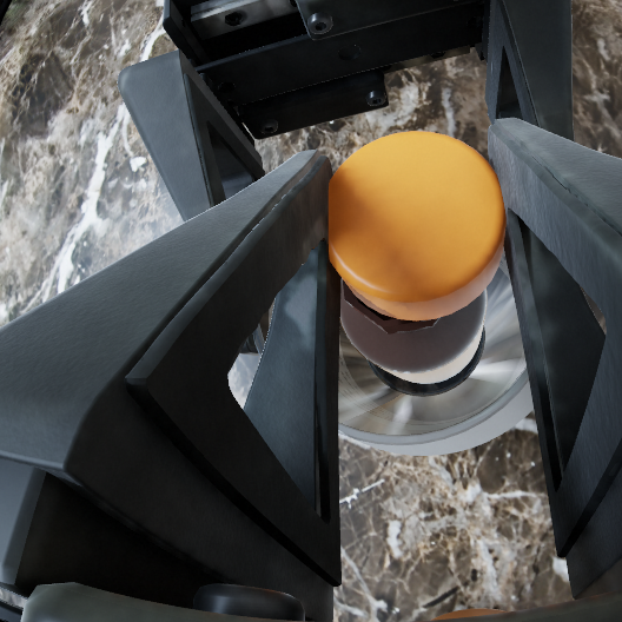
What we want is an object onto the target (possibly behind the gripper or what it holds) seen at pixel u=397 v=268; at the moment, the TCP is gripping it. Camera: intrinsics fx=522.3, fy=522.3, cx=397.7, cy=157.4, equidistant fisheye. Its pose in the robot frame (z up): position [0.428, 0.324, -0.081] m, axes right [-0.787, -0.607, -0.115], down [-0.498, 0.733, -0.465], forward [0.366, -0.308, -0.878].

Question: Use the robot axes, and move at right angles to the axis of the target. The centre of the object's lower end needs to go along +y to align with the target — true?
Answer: Yes
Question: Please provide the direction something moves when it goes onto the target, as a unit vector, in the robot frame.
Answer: [0.00, 0.00, -1.00]
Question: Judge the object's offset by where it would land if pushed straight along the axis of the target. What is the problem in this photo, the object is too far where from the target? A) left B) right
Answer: B
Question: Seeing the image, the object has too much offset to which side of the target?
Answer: The right
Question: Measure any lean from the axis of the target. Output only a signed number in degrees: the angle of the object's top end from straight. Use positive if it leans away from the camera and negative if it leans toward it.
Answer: 4
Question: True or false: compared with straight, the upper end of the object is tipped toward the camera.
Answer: False
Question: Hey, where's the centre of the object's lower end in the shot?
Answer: [418, 238]
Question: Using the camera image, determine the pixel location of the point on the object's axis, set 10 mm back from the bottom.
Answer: [412, 216]
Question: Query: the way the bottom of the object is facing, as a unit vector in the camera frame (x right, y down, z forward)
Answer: [0.14, 0.52, 0.84]
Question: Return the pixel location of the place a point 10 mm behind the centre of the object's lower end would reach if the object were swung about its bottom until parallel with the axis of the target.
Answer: [414, 219]
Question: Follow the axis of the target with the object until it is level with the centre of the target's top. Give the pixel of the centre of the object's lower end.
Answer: [424, 261]
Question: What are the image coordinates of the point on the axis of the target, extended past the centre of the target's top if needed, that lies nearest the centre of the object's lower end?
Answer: [387, 245]
